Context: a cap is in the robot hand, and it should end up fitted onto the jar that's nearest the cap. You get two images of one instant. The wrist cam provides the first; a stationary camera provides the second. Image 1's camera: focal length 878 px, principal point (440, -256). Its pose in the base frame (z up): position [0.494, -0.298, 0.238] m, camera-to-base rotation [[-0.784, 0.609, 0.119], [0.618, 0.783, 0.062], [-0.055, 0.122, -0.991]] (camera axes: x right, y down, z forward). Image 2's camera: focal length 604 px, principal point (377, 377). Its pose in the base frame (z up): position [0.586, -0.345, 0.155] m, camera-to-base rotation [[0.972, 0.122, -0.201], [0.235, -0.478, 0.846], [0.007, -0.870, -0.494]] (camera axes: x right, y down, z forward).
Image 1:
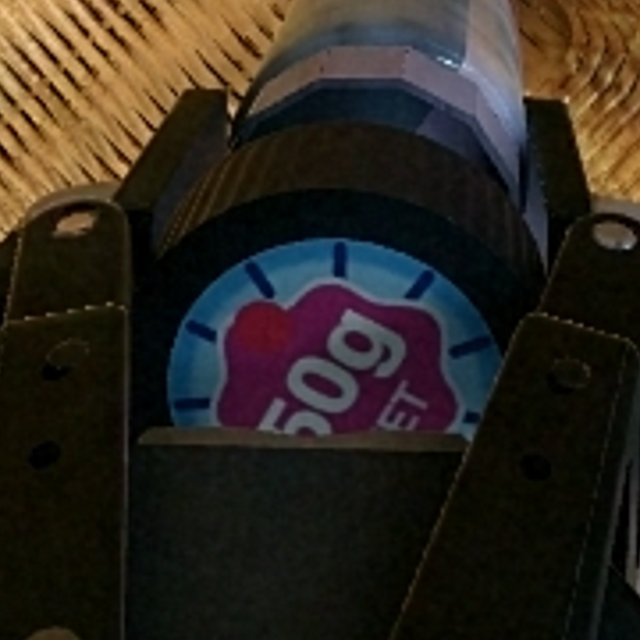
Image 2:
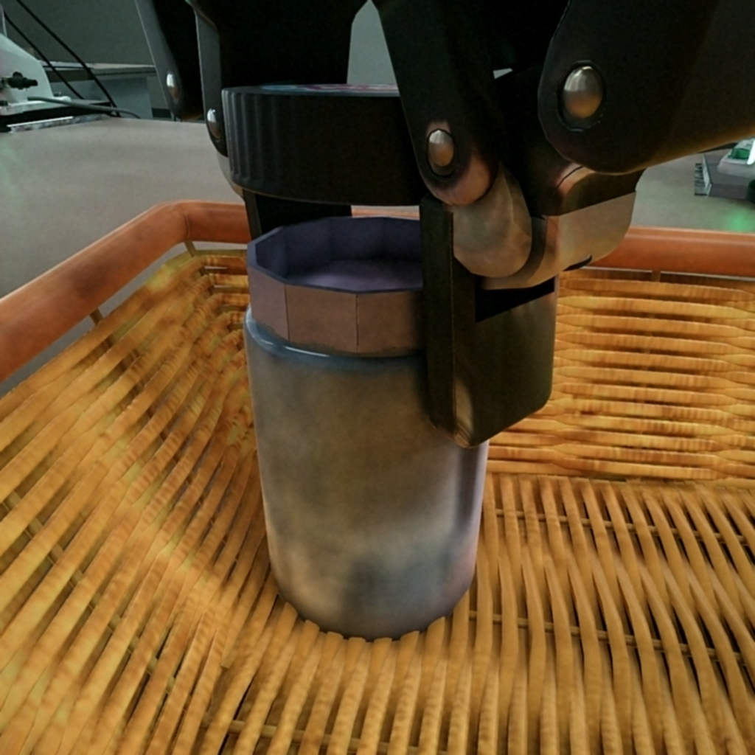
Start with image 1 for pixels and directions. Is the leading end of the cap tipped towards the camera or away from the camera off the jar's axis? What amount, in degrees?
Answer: 1 degree towards
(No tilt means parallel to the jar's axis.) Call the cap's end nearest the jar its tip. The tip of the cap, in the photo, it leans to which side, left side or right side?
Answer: left
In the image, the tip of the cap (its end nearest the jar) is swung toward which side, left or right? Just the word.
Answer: left
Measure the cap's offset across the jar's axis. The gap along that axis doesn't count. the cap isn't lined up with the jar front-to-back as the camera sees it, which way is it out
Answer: back, away from the camera
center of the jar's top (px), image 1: (365, 224)
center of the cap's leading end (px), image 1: (349, 303)
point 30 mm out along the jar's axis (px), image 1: (327, 405)
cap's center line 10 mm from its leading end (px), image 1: (339, 367)
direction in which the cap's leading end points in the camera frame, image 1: [0.02, -0.14, 0.99]
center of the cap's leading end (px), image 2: (385, 175)
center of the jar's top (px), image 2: (372, 246)
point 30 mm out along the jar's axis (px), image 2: (372, 58)
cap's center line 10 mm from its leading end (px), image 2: (385, 111)
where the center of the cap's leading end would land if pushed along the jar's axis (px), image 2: (384, 244)
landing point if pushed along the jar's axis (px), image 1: (363, 239)
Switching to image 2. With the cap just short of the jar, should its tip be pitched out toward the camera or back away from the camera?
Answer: Back away from the camera
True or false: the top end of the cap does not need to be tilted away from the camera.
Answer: True
